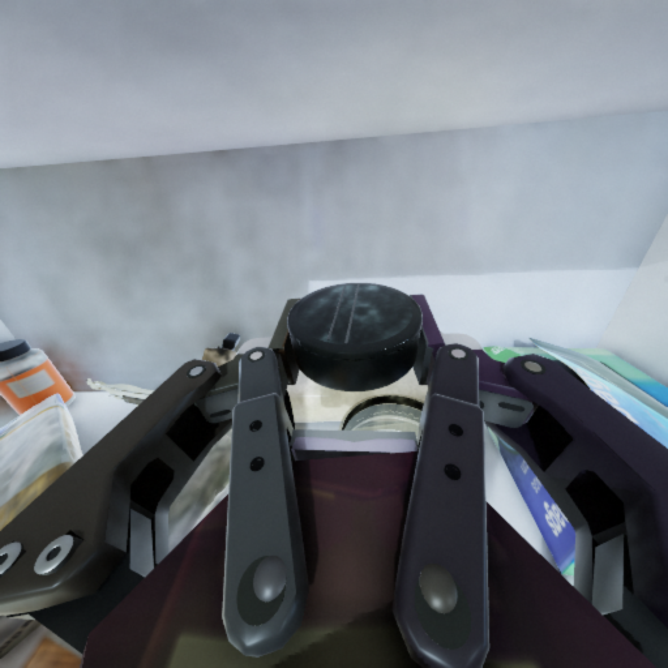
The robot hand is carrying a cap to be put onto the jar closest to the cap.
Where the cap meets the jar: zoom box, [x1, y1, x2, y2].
[230, 170, 580, 520]
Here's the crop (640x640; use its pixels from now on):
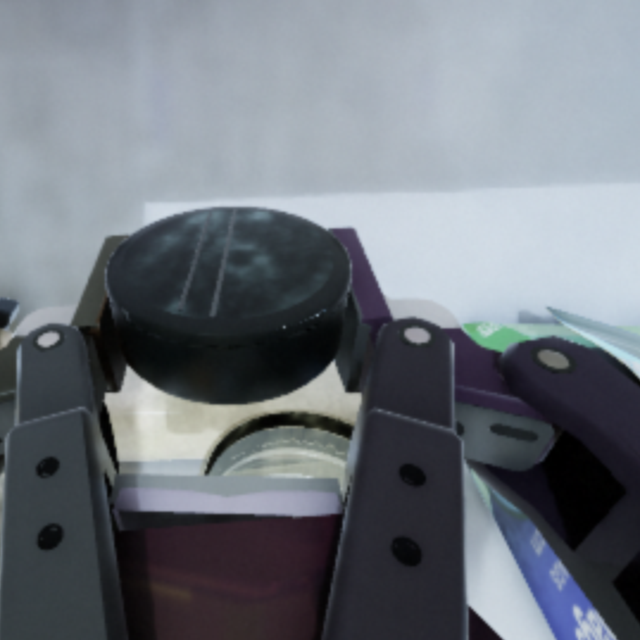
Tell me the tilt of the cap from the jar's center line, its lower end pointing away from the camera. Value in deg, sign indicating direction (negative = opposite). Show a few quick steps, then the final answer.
Lower end at (227, 321)
10 mm back along its center line: (226, 289)
If it were straight, that would be at (226, 286)
The difference has a component of 2.6 px toward the camera
At about 1.94 px/mm, that's 2.6 / 1.94 = 1.3 mm
Its top leans asin(1.3 / 10) = 7° that way, so its lower end points away from the camera
Final answer: 7
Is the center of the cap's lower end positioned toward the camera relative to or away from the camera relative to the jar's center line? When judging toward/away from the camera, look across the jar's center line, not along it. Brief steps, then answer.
Lower end at (227, 321), jar at (307, 485)
Gap along the axis ≈ 24.9 mm
Pushed straight on, it lands at (229, 398)
Its miss has a component of 79.2 px away from the camera
Scale that way ≈ 3.0 px/mm
Offset = 79.2 / 3.0 = 26.4 mm
Final answer: away
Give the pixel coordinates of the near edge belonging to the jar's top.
(317, 605)
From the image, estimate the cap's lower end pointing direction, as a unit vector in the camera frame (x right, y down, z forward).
[0.08, 0.81, 0.59]
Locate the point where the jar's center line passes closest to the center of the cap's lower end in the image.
(316, 397)
